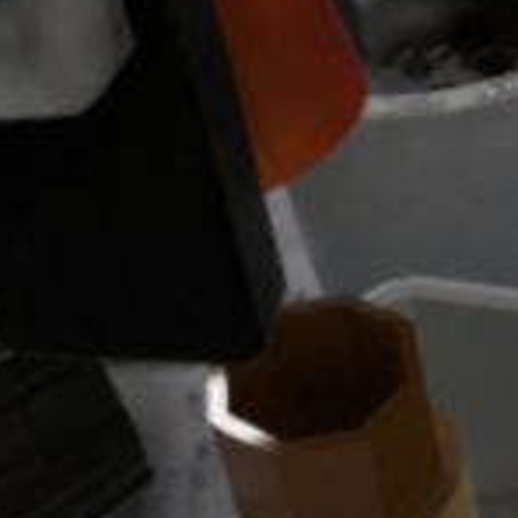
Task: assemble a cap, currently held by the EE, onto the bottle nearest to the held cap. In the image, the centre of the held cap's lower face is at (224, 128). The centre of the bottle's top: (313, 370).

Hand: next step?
Tilt the cap's tail end 6.3° right and 3.5° toward the camera, pivoting on its bottom. Move the cap 1.9 mm right and 5.6 mm toward the camera. Then slide it straight on.
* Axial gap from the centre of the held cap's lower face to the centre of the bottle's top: 21.4 mm
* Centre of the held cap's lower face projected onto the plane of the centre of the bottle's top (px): (280, 333)
